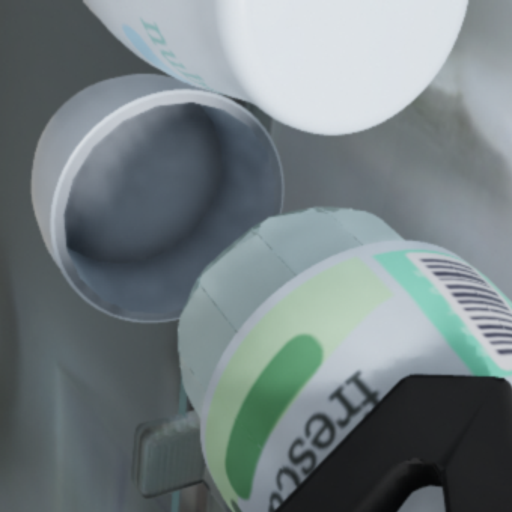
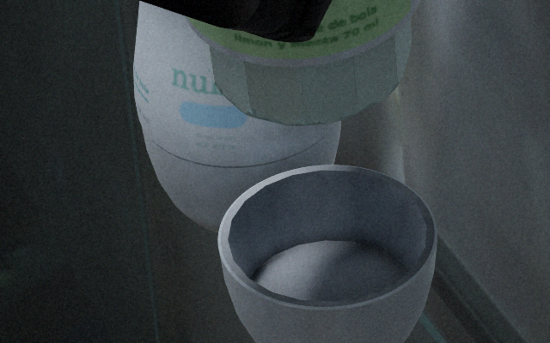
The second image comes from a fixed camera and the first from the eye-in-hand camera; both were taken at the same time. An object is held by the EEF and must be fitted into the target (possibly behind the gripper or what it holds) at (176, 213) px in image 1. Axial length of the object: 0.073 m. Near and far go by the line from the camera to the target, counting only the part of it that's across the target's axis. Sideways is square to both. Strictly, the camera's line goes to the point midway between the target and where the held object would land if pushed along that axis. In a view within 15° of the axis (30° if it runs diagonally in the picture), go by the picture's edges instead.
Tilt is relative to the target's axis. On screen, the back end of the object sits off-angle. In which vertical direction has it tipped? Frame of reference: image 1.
Down
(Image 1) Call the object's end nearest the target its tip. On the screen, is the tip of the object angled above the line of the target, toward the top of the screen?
Yes
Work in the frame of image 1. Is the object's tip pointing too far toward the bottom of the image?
No
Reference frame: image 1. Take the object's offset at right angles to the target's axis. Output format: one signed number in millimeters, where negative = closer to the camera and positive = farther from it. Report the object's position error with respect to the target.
-2.4
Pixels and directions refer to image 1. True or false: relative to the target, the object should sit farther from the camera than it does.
True
